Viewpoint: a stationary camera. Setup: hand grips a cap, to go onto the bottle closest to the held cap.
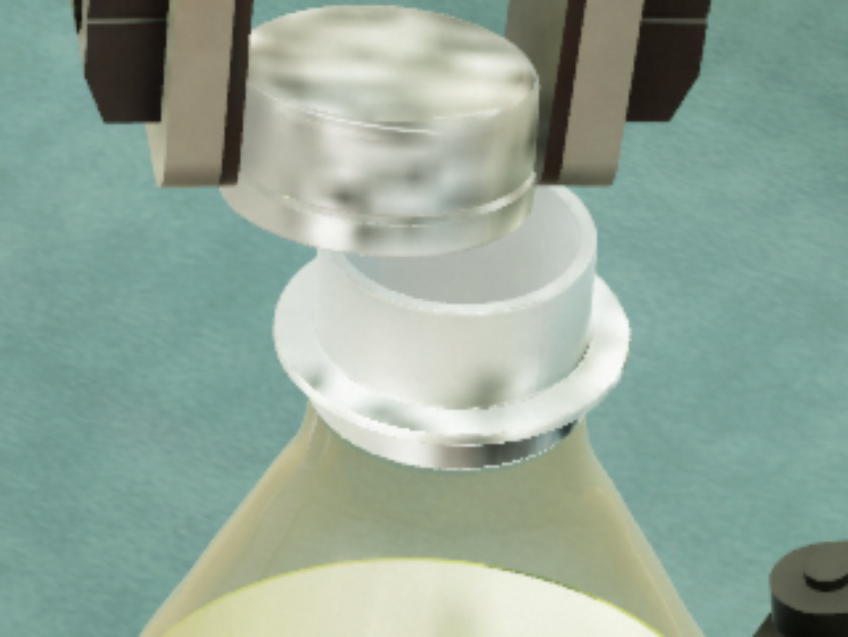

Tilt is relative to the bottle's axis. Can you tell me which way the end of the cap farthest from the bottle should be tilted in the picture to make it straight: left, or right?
Left
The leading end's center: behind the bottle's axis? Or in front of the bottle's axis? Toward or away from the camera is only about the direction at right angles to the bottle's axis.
in front
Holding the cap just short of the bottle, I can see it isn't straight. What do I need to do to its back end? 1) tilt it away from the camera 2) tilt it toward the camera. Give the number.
2
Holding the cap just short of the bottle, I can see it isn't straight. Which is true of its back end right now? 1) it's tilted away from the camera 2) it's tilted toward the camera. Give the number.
1
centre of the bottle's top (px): (457, 229)
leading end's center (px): (375, 189)
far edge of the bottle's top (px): (460, 149)
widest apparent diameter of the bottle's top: 278 px
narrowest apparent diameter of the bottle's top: 160 px
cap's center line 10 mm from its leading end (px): (383, 86)
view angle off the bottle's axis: 55°
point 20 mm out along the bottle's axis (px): (466, 41)
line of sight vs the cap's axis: 65°
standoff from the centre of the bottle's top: 5 mm
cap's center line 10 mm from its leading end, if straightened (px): (378, 96)
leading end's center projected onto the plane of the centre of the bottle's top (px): (373, 234)
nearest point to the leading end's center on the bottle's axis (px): (459, 185)
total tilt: 10°
